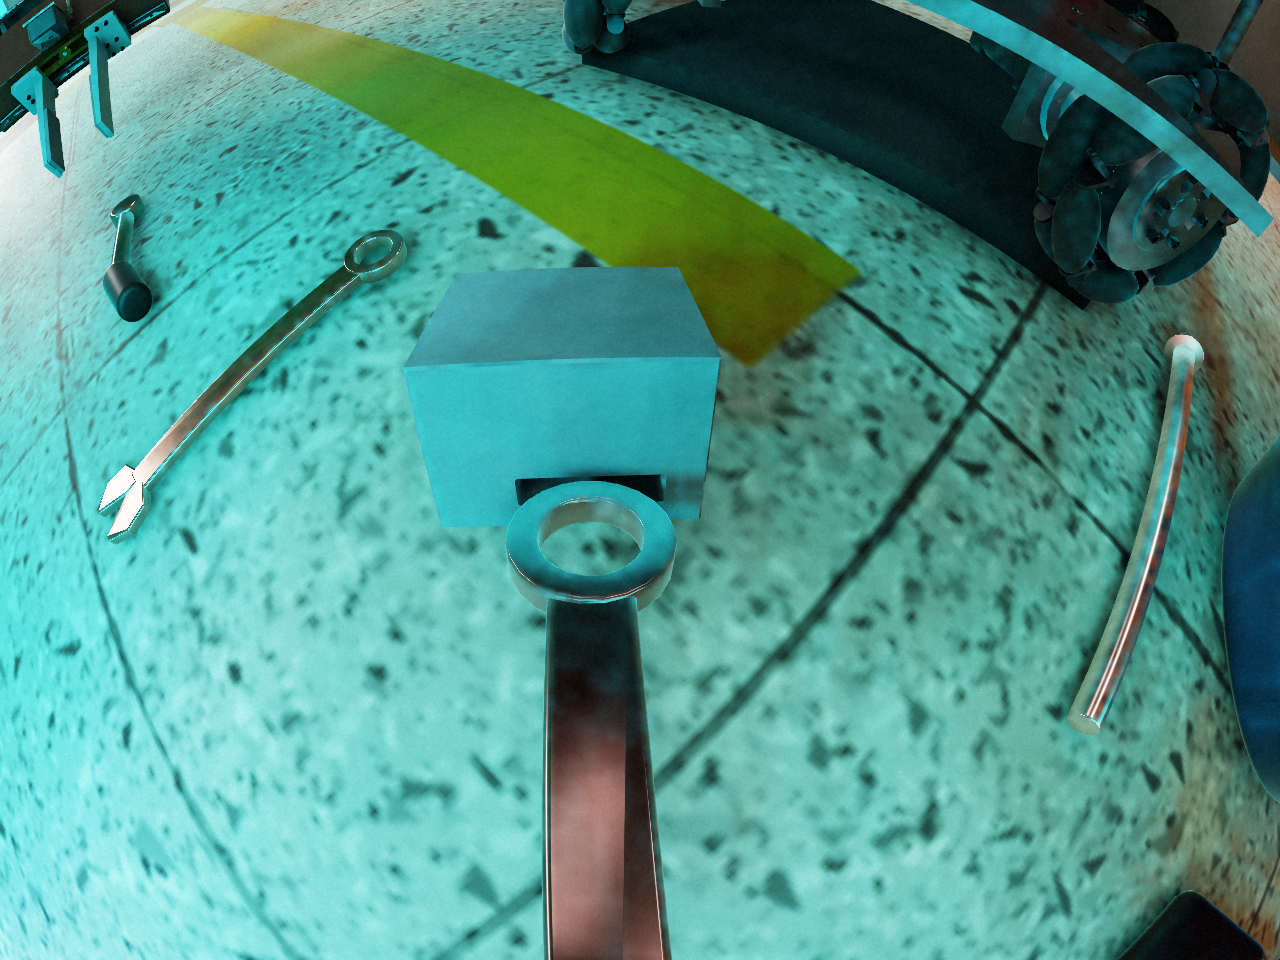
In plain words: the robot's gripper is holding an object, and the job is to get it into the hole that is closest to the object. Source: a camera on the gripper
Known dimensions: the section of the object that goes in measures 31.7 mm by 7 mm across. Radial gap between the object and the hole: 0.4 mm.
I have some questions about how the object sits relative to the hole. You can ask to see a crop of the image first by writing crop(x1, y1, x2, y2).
crop(220, 180, 990, 950)
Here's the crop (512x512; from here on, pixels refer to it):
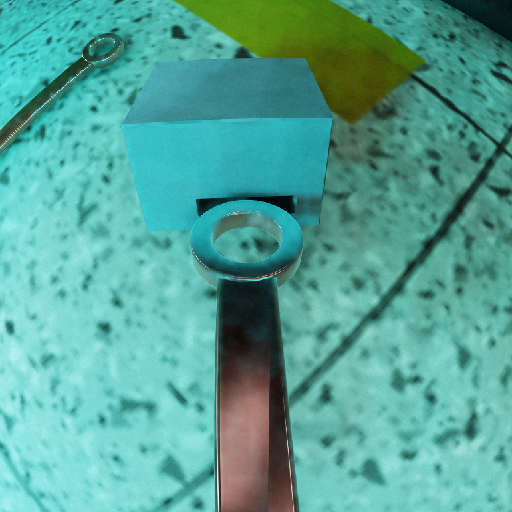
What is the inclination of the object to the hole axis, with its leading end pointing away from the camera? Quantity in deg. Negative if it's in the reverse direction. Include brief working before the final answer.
If it were straight, the object would be seen about 41° from end-on
It's seen about 40° from end-on
Its tail end leans 41 - 40 = 1° towards the camera, so its leading end points away from the camera
So: 1
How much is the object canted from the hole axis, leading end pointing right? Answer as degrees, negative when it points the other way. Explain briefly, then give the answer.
Leading end at (246, 207)
50 mm back along its center line: (249, 351)
If it were straight, that would be at (252, 351)
The difference has a component of 3.2 px left
At about 4.44 px/mm, that's 3.2 / 4.44 = 0.7 mm
Its tail end leans asin(0.7 / 50) = 1° that way, so its leading end points right
So: 1
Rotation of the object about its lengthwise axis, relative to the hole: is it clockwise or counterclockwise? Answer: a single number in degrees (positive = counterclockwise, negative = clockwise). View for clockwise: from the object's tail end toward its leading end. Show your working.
Across its leading end, its midline runs from (224, 207) to (267, 207)
Matched to the hole, that would run from (224, 208) to (267, 207)
So it's rolled about 2° clockwise
So: -2
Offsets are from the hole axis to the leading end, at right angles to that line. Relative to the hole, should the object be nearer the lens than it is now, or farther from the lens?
Farther
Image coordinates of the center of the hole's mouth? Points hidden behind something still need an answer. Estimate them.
(246, 206)
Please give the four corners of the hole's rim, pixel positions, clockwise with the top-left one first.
(195, 198), (297, 195), (295, 213), (198, 216)
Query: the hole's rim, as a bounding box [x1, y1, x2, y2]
[195, 195, 297, 216]
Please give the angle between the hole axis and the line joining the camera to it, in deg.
41
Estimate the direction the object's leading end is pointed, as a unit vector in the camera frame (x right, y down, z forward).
[-0.08, -0.63, 0.77]
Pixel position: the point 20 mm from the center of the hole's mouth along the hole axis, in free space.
(248, 251)
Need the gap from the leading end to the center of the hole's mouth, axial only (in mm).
2.9
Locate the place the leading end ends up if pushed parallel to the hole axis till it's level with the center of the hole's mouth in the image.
(245, 201)
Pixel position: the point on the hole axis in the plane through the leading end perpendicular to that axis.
(246, 212)
